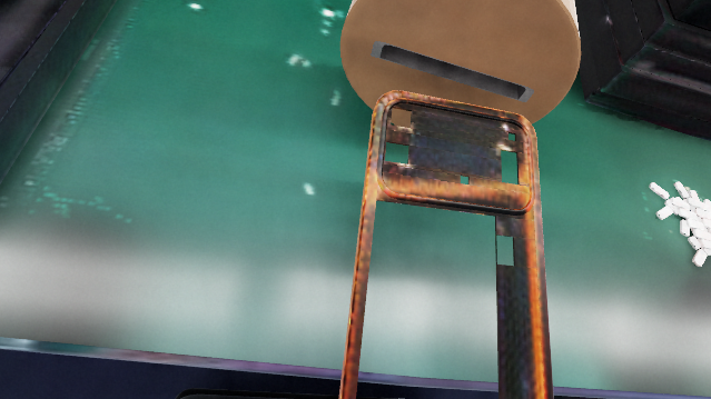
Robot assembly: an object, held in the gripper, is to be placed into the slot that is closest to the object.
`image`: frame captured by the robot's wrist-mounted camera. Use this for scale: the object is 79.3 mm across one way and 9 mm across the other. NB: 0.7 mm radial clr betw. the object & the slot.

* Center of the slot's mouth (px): [454, 72]
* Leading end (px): [457, 105]
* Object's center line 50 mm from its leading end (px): [455, 206]
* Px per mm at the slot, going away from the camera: 1.4
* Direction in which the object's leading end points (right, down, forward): [0.07, -0.92, 0.37]
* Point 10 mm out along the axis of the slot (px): [452, 86]
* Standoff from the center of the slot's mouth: 28.9 mm
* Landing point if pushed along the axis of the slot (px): [461, 63]
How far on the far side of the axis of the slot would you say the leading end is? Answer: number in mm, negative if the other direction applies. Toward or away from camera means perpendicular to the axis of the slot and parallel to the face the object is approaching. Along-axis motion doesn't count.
-7.3
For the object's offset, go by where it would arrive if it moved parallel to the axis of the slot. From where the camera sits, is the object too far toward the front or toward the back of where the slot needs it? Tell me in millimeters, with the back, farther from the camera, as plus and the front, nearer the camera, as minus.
-7.3 mm
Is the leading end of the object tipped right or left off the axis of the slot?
Left
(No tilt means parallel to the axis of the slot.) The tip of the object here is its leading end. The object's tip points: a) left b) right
a
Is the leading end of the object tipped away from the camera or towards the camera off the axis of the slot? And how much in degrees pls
Towards, 11 degrees
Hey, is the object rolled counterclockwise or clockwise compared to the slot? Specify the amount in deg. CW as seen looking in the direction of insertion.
Clockwise, 1 degree
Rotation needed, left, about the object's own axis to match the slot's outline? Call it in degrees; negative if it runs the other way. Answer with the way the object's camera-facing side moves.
1
